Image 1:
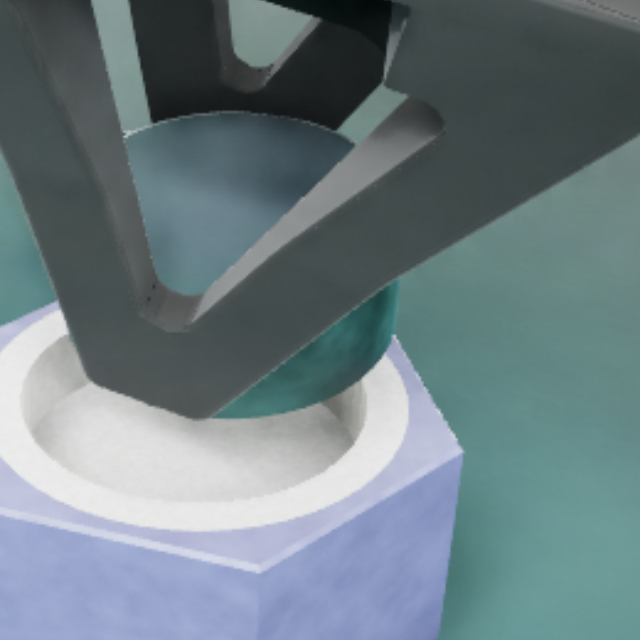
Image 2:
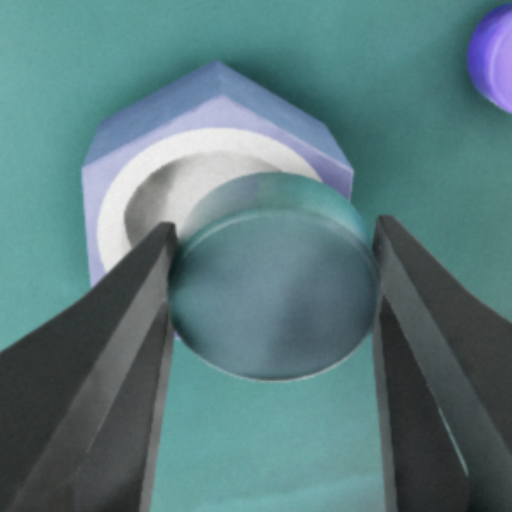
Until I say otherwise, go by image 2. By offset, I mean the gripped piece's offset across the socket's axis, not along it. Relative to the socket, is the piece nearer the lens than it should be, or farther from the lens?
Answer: Farther

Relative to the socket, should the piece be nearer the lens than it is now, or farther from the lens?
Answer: Nearer

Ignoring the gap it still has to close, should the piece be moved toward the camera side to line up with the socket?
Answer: Yes

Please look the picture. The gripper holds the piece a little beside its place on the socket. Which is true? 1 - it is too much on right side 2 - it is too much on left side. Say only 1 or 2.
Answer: 1

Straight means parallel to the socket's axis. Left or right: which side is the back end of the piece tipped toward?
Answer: Left

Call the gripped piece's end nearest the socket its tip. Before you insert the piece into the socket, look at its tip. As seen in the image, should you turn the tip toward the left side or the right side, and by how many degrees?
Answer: The left side, 7 degrees
